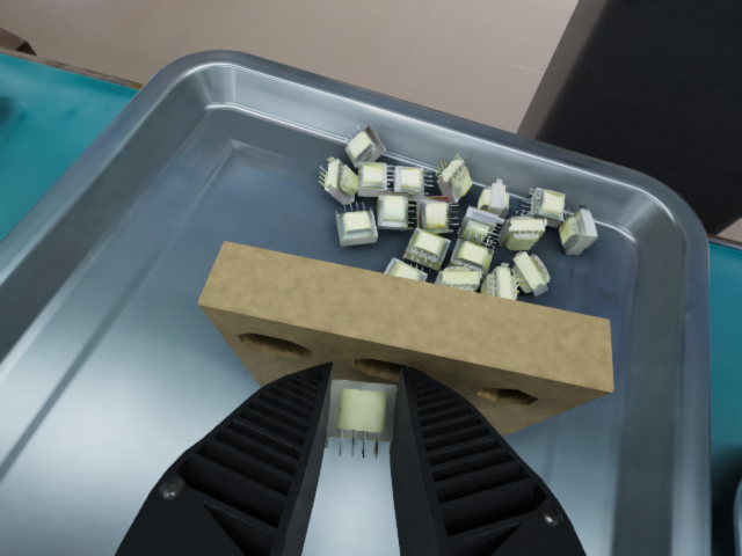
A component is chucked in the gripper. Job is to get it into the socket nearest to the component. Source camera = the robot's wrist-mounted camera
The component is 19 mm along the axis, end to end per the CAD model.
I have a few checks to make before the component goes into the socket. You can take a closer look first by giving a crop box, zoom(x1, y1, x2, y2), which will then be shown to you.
zoom(260, 310, 450, 500)
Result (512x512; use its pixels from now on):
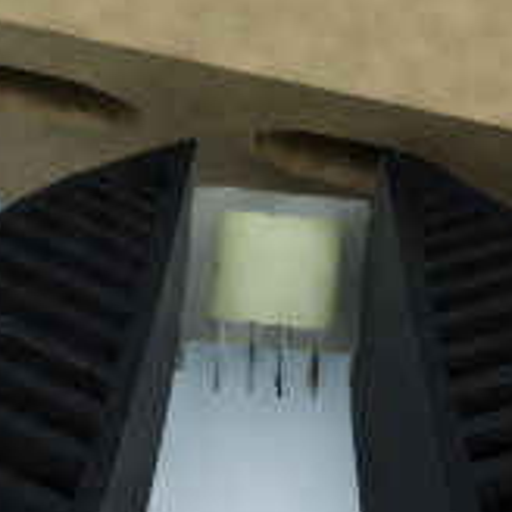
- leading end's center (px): (281, 194)
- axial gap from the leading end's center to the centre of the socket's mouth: 3.6 mm
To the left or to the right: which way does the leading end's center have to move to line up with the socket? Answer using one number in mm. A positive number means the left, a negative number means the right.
-6.2
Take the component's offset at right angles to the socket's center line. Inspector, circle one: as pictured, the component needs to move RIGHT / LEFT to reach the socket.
Right
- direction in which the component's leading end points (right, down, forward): [0.09, -0.95, 0.29]
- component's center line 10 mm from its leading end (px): (272, 297)
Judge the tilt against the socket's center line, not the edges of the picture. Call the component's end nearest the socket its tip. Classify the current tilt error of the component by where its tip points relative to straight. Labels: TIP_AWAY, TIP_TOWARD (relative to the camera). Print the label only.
TIP_TOWARD
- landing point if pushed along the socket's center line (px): (289, 159)
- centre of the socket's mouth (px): (350, 164)
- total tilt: 13 degrees
